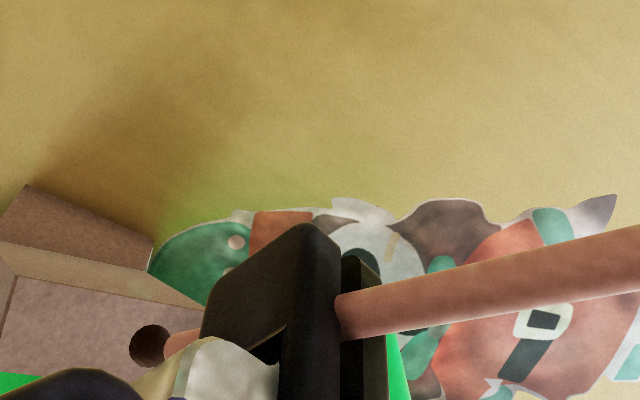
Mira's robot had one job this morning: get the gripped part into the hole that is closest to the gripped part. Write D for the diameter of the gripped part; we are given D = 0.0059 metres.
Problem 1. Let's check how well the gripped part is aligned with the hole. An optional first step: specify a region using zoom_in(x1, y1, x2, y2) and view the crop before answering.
zoom_in(110, 280, 210, 380)
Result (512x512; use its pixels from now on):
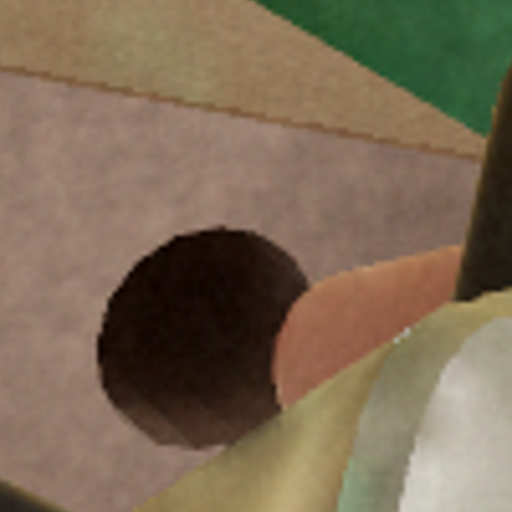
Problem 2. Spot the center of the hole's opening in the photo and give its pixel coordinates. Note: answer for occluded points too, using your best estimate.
(208, 338)
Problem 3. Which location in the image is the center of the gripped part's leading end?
(328, 370)
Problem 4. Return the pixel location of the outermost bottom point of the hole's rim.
(211, 448)
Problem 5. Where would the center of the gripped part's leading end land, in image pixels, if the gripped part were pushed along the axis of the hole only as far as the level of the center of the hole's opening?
(224, 284)
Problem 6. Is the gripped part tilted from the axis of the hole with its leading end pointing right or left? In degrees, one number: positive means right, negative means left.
-15
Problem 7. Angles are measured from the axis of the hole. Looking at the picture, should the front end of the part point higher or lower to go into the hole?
higher
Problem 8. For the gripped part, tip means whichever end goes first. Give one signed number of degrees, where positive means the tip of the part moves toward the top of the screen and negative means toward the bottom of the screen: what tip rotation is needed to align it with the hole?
19
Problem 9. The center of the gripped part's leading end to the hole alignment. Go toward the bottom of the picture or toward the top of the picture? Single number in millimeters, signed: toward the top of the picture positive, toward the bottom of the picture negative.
-1.8
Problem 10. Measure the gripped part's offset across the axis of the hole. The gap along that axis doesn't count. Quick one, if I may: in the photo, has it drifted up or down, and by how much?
Up, 1.8 mm
